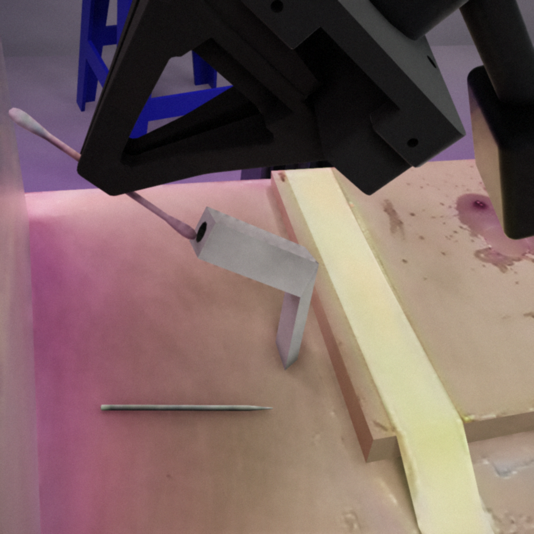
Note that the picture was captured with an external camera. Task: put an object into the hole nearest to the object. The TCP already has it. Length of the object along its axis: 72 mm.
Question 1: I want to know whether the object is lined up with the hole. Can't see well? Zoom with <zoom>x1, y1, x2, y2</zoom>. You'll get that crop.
<zoom>80, 150, 210, 280</zoom>
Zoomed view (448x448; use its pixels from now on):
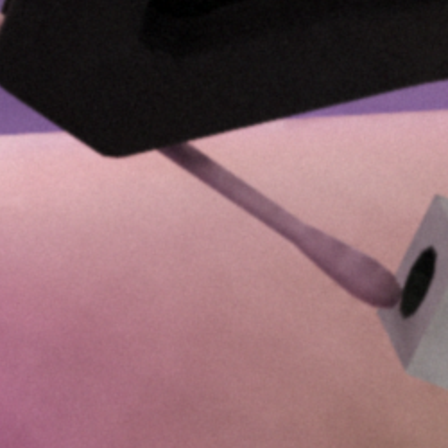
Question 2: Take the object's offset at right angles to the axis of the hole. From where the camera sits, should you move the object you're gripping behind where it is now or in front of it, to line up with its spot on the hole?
In front
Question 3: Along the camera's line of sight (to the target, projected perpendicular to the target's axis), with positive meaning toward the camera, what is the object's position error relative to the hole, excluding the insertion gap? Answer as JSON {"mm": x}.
{"mm": -2.0}
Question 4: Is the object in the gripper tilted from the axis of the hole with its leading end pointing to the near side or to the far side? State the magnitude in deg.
10 degrees to the far side
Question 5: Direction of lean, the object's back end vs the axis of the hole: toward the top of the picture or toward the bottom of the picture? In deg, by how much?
12 degrees up
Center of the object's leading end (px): (397, 301)
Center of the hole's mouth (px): (418, 282)
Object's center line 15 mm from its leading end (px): (282, 221)
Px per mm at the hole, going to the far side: 3.3
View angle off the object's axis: 62 degrees
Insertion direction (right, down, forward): [0.85, 0.33, 0.42]
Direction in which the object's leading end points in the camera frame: [0.68, 0.48, 0.55]
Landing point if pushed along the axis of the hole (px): (402, 303)
